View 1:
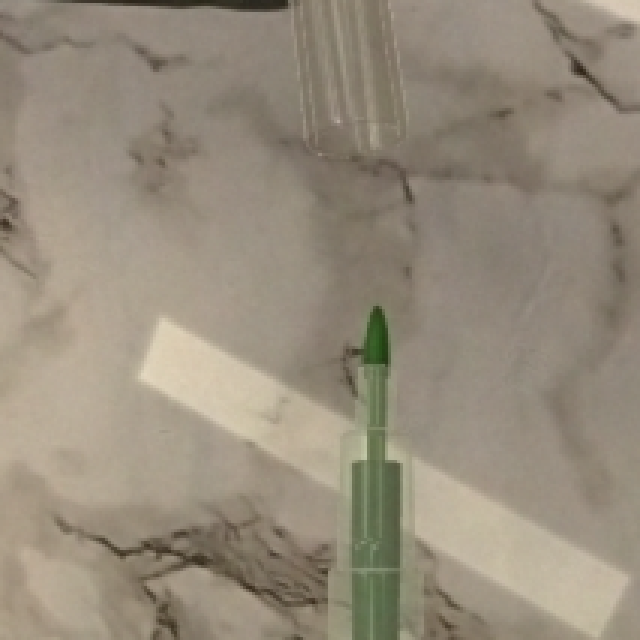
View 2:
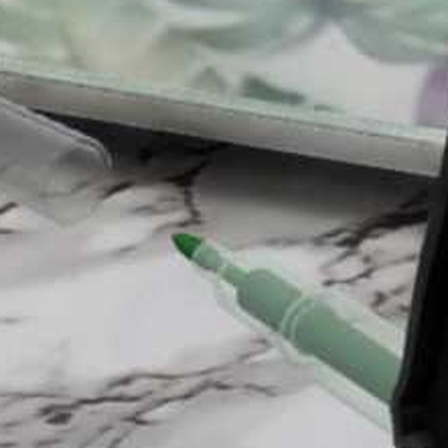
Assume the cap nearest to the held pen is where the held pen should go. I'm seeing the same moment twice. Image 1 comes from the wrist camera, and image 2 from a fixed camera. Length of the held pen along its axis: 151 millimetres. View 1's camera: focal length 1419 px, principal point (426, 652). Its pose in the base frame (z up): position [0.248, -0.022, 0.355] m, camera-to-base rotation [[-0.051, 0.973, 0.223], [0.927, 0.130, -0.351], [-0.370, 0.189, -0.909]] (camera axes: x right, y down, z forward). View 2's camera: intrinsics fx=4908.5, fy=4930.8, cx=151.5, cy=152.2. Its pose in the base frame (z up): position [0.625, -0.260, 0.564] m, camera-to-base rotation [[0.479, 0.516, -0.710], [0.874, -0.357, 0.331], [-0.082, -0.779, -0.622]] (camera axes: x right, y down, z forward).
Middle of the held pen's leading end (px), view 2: (173, 235)
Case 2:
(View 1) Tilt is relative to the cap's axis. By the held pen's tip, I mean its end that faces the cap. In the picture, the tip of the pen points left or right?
right
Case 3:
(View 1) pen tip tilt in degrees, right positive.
8
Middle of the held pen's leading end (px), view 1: (377, 305)
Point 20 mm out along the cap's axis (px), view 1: (385, 335)
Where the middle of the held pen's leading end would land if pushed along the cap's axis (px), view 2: (74, 186)
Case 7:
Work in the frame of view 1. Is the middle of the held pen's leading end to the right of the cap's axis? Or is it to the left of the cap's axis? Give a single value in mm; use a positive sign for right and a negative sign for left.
-0.4
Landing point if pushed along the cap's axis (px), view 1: (354, 141)
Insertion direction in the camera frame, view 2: [-0.67, -0.32, 0.67]
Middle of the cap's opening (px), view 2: (77, 182)
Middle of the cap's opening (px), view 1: (358, 139)
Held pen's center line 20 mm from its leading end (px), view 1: (375, 502)
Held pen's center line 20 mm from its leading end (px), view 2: (276, 303)
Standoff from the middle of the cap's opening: 16.7 mm
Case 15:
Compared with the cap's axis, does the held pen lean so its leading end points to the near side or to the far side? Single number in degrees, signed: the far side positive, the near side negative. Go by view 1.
-1
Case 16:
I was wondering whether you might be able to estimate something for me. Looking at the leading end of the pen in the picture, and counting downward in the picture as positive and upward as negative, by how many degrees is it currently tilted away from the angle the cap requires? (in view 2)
-5°
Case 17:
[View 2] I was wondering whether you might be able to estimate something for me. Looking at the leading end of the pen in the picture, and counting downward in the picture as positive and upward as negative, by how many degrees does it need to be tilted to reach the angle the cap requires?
+5°
